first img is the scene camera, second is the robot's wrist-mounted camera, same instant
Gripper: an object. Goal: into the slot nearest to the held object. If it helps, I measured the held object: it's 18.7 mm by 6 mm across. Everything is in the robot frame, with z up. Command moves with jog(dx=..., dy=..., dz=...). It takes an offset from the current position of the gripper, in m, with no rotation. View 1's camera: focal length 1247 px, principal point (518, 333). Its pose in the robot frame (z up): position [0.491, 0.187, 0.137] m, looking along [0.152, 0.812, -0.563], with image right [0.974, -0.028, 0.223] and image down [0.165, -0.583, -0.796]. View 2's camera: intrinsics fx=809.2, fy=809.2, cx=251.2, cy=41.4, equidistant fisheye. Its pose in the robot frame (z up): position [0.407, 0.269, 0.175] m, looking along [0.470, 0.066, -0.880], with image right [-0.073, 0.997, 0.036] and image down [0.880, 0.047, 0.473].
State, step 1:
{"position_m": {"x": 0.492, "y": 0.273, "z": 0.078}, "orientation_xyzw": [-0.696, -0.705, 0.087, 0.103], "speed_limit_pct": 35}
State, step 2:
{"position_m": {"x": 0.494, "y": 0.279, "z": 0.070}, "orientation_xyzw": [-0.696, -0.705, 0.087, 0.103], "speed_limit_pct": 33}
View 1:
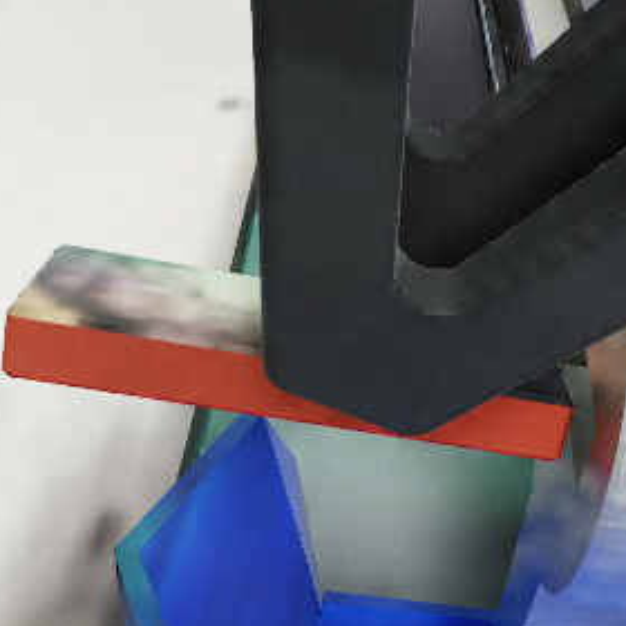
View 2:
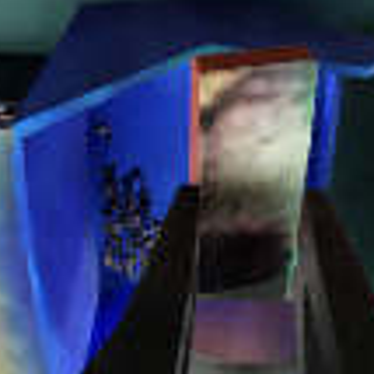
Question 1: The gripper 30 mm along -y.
jog(dx=0.000, dy=-0.030, dz=0.000)
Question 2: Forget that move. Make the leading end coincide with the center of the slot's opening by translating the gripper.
jog(dx=0.002, dy=0.000, dz=0.000)
